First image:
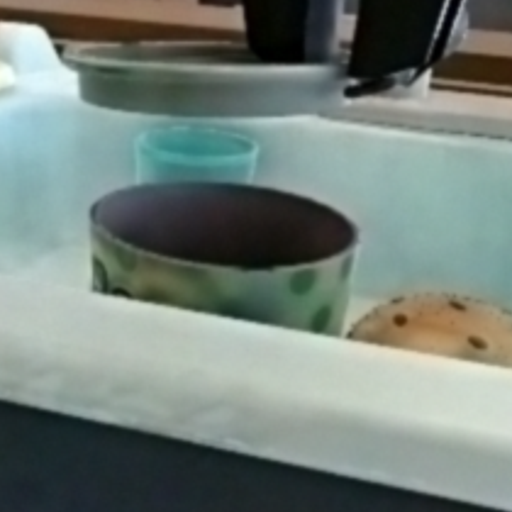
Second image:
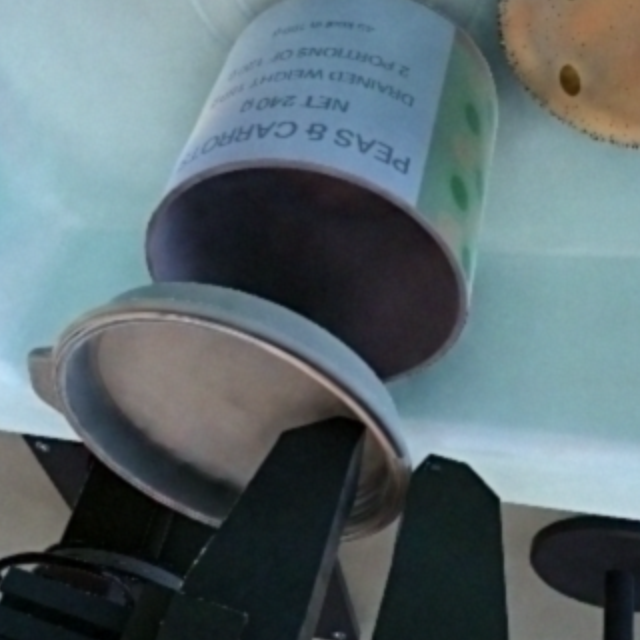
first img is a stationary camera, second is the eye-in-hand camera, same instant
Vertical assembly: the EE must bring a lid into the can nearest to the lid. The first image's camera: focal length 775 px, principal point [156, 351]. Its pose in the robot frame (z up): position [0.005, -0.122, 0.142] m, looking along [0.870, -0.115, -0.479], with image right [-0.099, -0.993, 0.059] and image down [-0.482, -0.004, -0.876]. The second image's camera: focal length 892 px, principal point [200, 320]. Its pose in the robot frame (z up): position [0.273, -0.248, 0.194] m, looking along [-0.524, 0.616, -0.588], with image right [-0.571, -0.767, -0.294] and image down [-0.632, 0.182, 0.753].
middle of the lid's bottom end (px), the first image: [213, 97]
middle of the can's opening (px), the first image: [224, 218]
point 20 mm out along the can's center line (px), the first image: [233, 132]
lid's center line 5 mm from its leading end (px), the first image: [214, 73]
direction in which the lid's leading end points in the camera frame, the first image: [-0.01, 0.90, 0.43]
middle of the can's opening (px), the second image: [299, 288]
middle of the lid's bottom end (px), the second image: [237, 400]
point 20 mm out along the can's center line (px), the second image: [273, 369]
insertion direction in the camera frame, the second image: [0.29, -0.75, 0.59]
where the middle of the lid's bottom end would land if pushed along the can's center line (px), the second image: [274, 288]
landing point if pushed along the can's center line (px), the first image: [202, 216]
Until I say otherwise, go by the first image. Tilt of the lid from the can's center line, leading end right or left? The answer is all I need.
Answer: right
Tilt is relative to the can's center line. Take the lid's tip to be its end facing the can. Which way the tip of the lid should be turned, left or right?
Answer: It should be turned to the left.
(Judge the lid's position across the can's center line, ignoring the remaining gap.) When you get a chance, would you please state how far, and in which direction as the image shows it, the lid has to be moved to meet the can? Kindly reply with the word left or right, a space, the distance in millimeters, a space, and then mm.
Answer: right 5 mm
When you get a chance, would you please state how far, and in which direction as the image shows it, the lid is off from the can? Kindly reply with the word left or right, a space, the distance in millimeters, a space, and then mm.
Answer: left 5 mm
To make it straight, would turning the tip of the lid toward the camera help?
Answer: No
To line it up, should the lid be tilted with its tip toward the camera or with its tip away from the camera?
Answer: Tilt it 3° with its tip away from the camera.
